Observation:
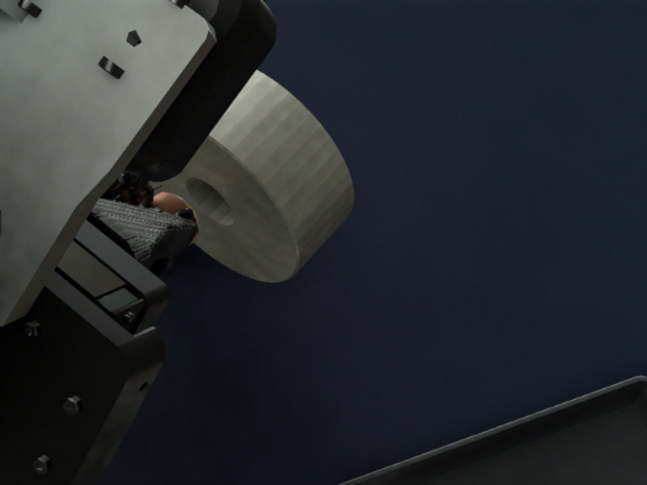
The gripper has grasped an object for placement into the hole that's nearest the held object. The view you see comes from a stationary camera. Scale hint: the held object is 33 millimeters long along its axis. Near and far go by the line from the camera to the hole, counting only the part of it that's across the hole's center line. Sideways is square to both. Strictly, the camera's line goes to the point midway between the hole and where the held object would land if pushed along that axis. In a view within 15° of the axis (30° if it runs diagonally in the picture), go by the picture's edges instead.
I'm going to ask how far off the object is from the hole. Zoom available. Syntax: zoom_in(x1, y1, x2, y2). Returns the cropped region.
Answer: zoom_in(120, 120, 260, 260)
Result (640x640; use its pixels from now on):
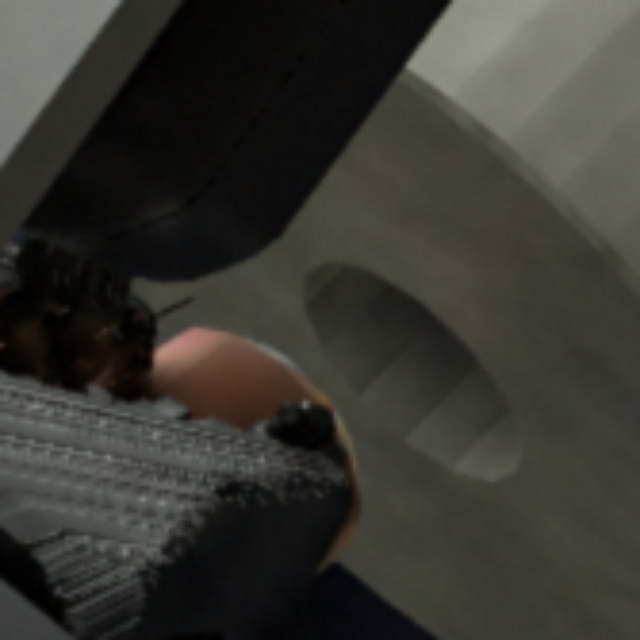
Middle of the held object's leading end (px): x=286, y=423
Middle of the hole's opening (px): x=412, y=372
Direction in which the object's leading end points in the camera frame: [0.61, -0.54, 0.58]
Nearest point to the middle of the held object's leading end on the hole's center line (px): x=304, y=482
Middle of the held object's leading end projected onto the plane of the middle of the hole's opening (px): x=395, y=312
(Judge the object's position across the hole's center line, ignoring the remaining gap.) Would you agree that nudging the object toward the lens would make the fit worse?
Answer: Yes
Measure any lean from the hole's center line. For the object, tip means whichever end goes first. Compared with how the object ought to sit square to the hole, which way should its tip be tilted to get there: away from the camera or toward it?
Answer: Toward it
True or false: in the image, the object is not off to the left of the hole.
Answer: False
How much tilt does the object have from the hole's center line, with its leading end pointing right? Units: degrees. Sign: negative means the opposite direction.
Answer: 6
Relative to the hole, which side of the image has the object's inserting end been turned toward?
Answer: Right
